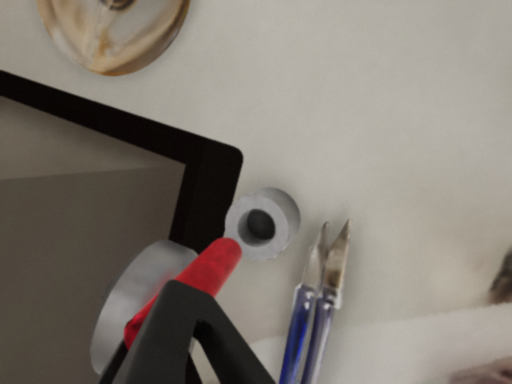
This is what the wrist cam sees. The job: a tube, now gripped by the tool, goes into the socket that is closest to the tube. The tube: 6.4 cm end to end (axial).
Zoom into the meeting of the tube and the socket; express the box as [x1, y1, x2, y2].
[170, 170, 320, 320]
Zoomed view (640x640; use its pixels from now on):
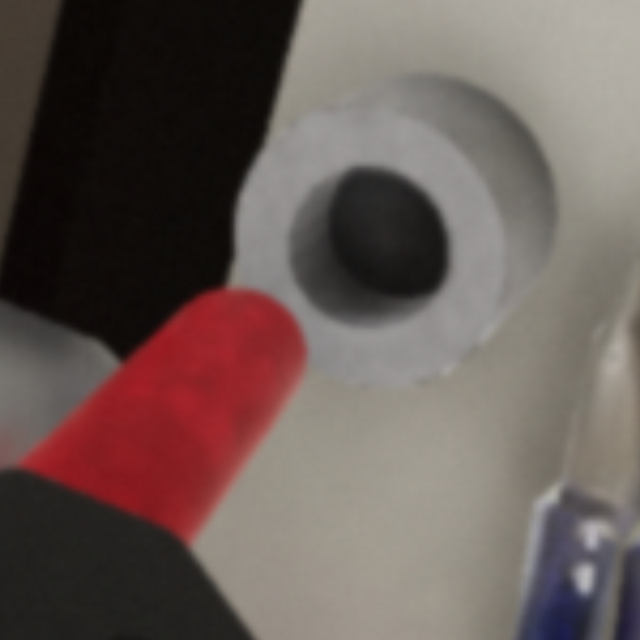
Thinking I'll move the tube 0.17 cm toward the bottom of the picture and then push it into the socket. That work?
Not yet. That move goes the wrong way. Tilt the tube's rear end 5° left and 4° toward the top of the picture, pivoting on its leading end. Shift the tube 0.17 cm toward the top of the picture. Then slide it straight in.
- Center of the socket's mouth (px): [366, 248]
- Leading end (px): [237, 353]
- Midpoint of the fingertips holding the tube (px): [10, 587]
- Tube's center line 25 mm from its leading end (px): [132, 475]
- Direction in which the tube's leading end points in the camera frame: [0.25, -0.24, 0.94]
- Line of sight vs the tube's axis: 29°
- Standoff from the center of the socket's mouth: 3.18 cm
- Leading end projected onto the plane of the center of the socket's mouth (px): [358, 263]
